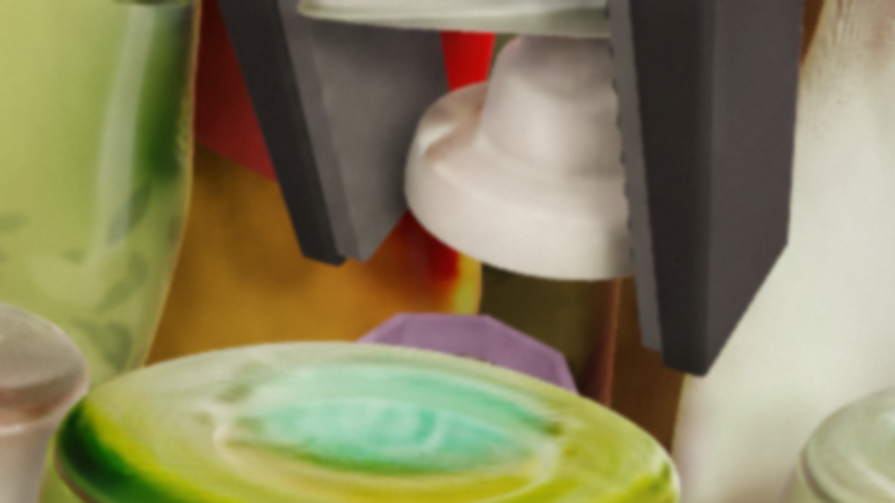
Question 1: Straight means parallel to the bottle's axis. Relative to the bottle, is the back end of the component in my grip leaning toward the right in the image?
No
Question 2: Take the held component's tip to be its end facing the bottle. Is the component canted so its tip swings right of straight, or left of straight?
Right
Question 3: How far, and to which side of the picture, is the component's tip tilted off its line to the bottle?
5° to the right
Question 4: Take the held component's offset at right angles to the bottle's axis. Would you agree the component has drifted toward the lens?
No
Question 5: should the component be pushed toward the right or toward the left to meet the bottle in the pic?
toward the left
